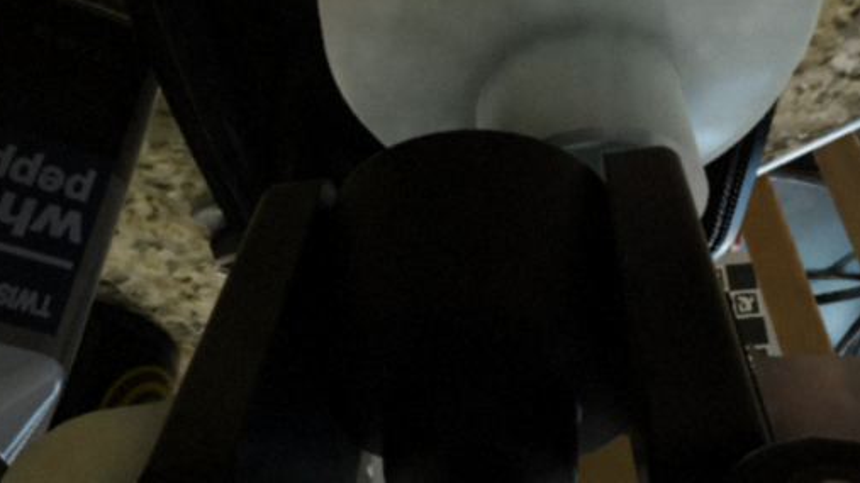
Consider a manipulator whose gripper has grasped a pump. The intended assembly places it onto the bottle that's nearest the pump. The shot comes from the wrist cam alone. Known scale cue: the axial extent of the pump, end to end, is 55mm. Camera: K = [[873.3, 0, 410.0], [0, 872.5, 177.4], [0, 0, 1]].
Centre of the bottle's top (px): (592, 207)
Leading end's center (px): (472, 228)
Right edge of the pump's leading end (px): (617, 216)
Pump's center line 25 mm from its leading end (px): (477, 473)
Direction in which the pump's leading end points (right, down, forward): [0.03, -0.73, 0.69]
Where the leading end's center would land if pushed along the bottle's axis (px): (470, 173)
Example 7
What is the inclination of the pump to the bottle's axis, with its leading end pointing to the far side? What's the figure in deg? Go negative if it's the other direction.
1
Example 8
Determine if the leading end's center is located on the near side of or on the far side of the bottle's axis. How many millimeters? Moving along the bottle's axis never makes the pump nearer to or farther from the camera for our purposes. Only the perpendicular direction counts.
Near side, 7.1 mm
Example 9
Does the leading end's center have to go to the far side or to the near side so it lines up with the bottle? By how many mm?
Far side, 7.1 mm
